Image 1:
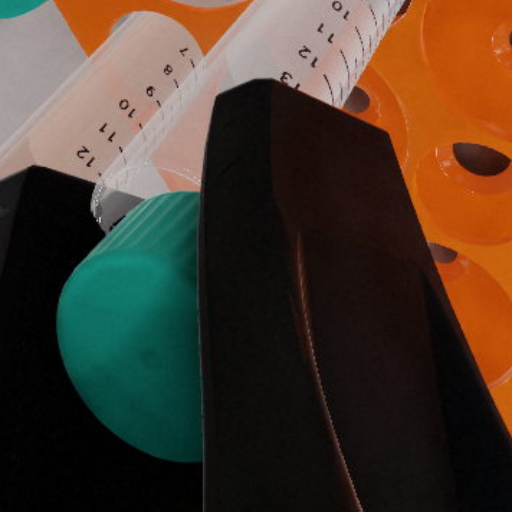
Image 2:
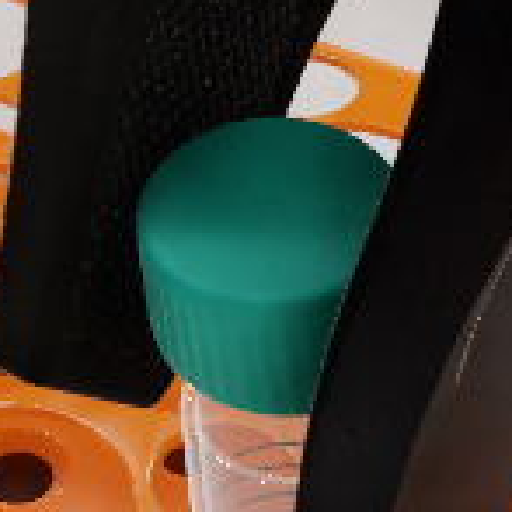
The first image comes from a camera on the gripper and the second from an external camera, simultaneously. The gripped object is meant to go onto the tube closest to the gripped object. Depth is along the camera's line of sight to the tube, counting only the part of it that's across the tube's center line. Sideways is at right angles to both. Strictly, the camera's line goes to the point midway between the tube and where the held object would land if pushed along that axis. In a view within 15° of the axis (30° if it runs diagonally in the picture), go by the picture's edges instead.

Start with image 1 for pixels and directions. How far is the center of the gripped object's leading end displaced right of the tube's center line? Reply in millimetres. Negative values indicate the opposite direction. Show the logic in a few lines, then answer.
Leading end at (210, 296), tube at (166, 232)
Gap along the axis ≈ 3.9 mm
Pushed straight on, it lands at (225, 271)
Its miss has a component of 70.8 px right
Scale that way ≈ 10.59 px/mm
Offset = 70.8 / 10.59 = 6.7 mm
Answer: +6.7
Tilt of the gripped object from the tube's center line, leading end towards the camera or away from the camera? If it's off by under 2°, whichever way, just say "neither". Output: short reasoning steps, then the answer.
If it were straight, the gripped object would be seen about 45° from end-on
It's seen about 41° from end-on
Its tail end leans 45 - 41 = 4° towards the camera, so its leading end points away from the camera
Answer: away
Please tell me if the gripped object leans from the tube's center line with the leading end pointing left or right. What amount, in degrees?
right, 8°
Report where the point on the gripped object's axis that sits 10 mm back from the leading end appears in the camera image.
(156, 352)
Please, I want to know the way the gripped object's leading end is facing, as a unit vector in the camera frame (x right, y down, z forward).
[0.50, -0.24, 0.83]
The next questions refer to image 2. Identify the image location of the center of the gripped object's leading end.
(287, 306)
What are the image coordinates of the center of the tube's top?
(290, 405)
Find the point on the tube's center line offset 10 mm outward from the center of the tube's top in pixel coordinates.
(284, 303)
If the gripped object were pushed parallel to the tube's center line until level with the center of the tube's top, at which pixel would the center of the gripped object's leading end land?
(290, 343)
